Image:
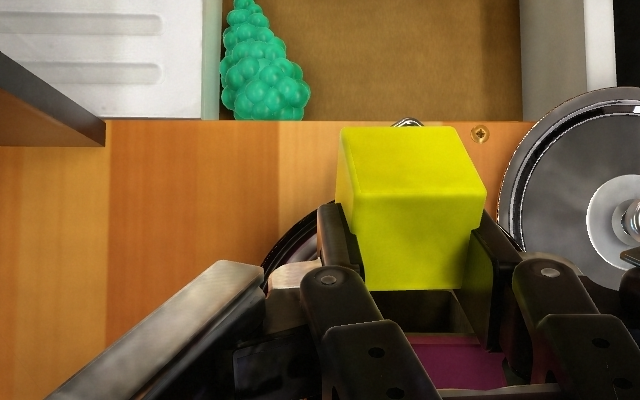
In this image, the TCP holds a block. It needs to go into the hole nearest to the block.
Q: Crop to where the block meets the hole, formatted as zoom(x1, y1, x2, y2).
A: zoom(230, 90, 540, 400)
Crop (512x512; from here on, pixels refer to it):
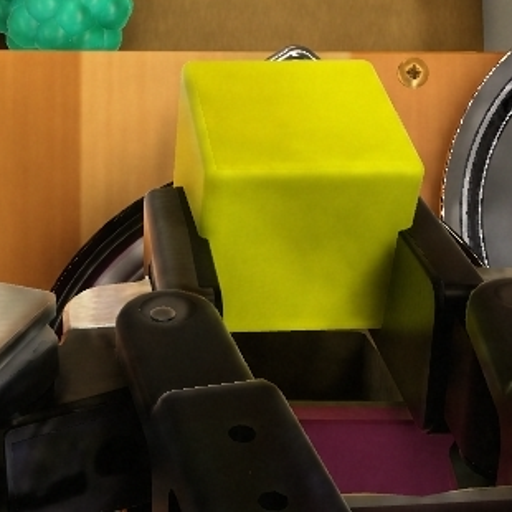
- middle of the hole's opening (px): [288, 362]
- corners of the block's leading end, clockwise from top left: [169, 213], [343, 210], [390, 332], [191, 338]
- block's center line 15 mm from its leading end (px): [284, 190]
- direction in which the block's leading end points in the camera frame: [-0.05, 0.81, 0.58]
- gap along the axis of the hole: 17.4 mm
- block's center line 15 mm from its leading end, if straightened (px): [277, 173]
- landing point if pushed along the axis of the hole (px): [268, 376]

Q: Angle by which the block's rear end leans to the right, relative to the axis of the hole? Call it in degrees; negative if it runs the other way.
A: 4.5

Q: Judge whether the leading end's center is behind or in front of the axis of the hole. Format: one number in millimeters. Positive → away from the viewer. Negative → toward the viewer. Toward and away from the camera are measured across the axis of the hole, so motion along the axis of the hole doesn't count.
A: -6.8

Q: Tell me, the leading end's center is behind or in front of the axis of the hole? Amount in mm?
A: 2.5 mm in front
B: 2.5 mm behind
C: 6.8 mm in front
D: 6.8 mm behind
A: C

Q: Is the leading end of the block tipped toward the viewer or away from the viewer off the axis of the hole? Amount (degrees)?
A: 23.8° away

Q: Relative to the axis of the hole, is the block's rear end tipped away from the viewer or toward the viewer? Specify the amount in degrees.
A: 23.8° toward

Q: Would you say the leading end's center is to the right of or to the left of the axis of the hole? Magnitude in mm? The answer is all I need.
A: 3.1 mm left

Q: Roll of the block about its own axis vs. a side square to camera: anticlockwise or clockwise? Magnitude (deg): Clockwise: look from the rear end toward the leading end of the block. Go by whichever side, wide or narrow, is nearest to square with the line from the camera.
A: 15.6° anticlockwise

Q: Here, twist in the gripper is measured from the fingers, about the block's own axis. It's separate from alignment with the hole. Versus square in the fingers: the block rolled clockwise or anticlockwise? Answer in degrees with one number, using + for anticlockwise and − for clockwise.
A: 1.4

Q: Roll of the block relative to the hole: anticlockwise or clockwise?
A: anticlockwise

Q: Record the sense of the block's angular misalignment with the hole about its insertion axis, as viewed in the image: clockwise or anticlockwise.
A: anticlockwise
